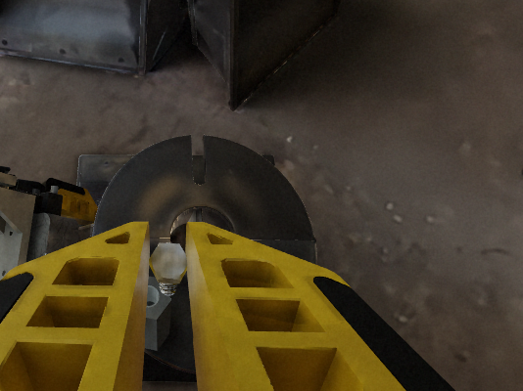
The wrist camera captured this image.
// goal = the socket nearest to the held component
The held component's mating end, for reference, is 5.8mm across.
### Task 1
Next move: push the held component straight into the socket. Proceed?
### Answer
No. Tilt the held component's tail end 5° further from the camera, pivoting on its leading end. Shift the held component 6.8 mm to the left and 3.3 mm further from the camera. Then slide it straight in.
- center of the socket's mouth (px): [148, 296]
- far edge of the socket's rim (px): [148, 286]
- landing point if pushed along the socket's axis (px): [167, 306]
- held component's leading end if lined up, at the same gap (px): [147, 276]
